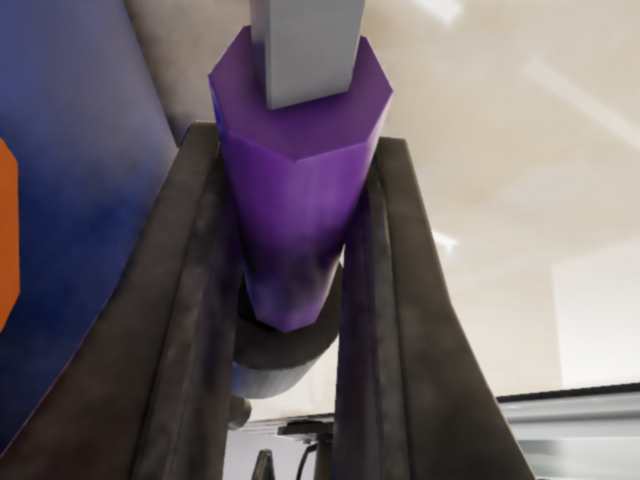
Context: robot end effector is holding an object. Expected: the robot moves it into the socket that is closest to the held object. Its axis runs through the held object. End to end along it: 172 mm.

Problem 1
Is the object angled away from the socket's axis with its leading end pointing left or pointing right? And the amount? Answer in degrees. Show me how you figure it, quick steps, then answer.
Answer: Leading end at (287, 293)
50 mm back along its center line: (297, 148)
If it were straight, that would be at (349, 136)
The difference has a component of 45.2 px left
At about 10.03 px/mm, that's 45.2 / 10.03 = 4.5 mm
Its back end leans asin(4.5 / 50) = 5° that way, so its leading end points right
Answer: Right, 5 deg
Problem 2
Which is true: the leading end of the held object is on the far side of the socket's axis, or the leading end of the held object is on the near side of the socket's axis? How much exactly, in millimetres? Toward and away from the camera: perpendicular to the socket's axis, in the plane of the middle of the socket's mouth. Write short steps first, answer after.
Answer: Leading end at (287, 293), socket at (272, 289)
Gap along the axis ≈ 4.3 mm
Pushed straight in, it lands at (284, 300)
Its miss has a component of 6.0 px to the near side
Scale that way ≈ 4.84 px/mm
Offset = 6.0 / 4.84 = 1.2 mm
Answer: Near side, 1.2 mm
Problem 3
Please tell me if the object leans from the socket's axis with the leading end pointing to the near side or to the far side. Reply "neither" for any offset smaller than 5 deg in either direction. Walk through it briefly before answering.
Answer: If it were straight, the object would be seen about 20° from end-on
It's seen about 17° from end-on
Its back end leans 20 - 17 = 3° to the near side, so its leading end points to the far side
Answer: neither
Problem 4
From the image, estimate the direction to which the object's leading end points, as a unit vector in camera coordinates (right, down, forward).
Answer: [-0.08, 0.38, 0.92]
